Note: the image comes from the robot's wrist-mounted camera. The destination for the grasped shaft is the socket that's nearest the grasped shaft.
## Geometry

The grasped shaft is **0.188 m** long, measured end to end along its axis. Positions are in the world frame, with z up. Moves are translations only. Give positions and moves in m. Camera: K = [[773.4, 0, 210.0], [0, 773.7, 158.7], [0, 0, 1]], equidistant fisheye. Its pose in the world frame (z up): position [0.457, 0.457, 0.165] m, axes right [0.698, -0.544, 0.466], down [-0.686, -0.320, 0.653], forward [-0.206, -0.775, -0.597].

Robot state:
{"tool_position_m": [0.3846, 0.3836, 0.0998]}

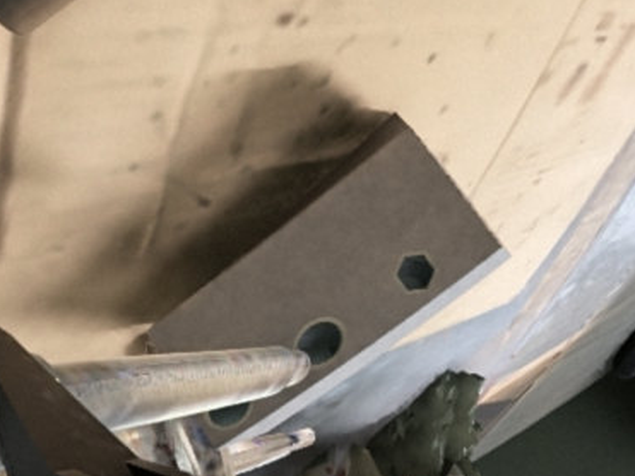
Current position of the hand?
[0.3846, 0.3836, 0.0998]

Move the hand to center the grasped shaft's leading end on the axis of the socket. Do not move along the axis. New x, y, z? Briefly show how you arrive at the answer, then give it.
Now at [0.3846, 0.3836, 0.0998]
Move by [0.0008, 0.0013, -0.0065]
x: 0.3846 + 0.0008 = 0.3854
y: 0.3836 + 0.0013 = 0.3849
z: 0.0998 - 0.0065 = 0.0933
Final answer: [0.3854, 0.3849, 0.0933]
